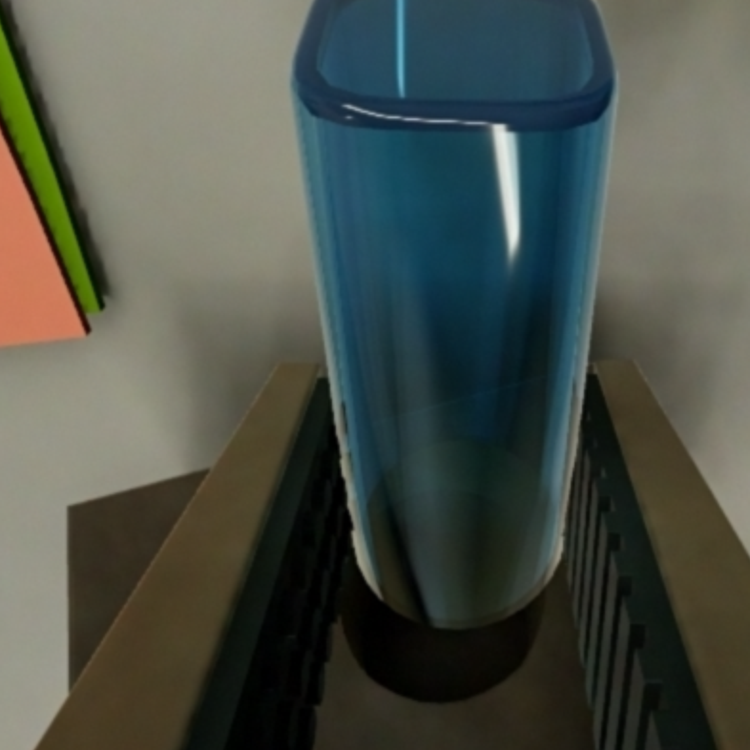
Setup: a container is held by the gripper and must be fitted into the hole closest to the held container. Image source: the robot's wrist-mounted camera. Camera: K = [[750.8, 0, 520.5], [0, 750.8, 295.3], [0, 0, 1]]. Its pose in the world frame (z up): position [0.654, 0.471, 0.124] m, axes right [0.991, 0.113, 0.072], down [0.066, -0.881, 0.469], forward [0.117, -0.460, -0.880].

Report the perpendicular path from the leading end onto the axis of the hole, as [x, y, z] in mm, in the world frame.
[-2.1, -1.4, 2.5]

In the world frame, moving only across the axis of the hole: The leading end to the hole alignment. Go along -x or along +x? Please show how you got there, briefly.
Move right ≈ -2.2 mm, along [1.00, 0.08, -0.02]
Move to the far side ≈ -2.8 mm, along [-0.05, 0.44, -0.90]
x: -2.2 × 1.0 + -2.8 × -0.05 = -2.1 mm
Answer: -x

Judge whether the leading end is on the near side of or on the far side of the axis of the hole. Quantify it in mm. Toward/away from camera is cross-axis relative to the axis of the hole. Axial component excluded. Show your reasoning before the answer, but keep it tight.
Leading end at x=460, y=522, hole at x=443, y=587
Gap along the axis ≈ 18.5 mm
Pushed straight in, it lands at x=459, y=566
Its miss has a component of 20.4 px to the far side
Scale that way ≈ 7.33 px/mm
Offset = 20.4 / 7.33 = 2.8 mm
Answer: far side, 2.8 mm

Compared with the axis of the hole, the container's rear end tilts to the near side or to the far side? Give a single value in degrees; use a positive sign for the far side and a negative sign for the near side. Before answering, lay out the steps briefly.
If it were straight, the container would be seen about 19° from end-on
It's seen about 28° from end-on
Its rear end leans 28 - 19 = 9° to the far side, so its leading end points to the near side
Answer: 9

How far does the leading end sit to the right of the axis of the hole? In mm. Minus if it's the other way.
2.2

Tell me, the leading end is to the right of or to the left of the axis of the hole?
right

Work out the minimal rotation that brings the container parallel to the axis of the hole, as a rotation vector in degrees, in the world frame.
[9, 1, 0]
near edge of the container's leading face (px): x=462, y=629
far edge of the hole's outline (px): x=443, y=488
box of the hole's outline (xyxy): [339, 490, 545, 702]
